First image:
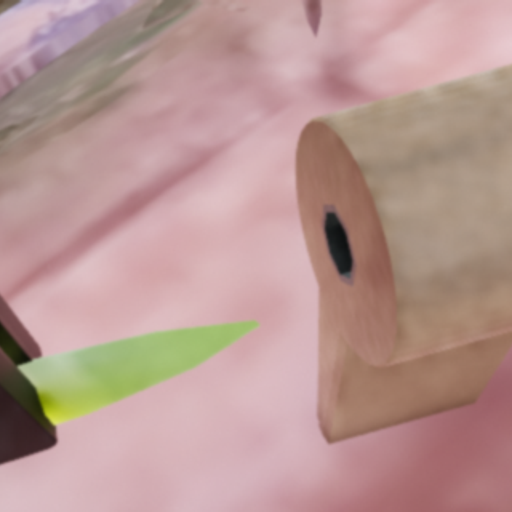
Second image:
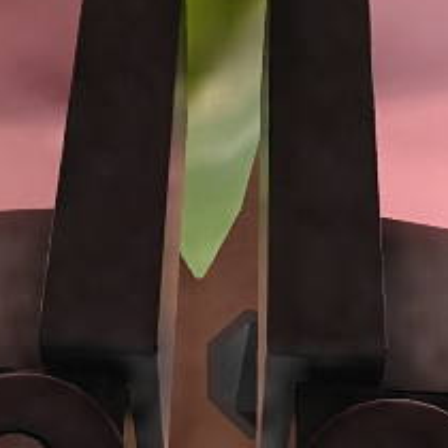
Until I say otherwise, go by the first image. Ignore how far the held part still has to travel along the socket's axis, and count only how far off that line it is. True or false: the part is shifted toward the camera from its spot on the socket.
True

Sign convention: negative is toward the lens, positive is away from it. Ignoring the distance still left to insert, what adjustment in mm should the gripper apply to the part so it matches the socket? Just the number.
2

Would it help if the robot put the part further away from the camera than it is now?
Yes

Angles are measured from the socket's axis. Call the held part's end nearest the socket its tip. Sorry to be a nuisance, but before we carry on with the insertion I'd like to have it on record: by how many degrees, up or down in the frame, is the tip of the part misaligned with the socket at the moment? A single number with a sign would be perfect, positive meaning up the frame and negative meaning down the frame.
+2.0°

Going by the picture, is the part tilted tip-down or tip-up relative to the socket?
tip-up

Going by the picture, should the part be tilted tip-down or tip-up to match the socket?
tip-down

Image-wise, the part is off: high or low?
Low
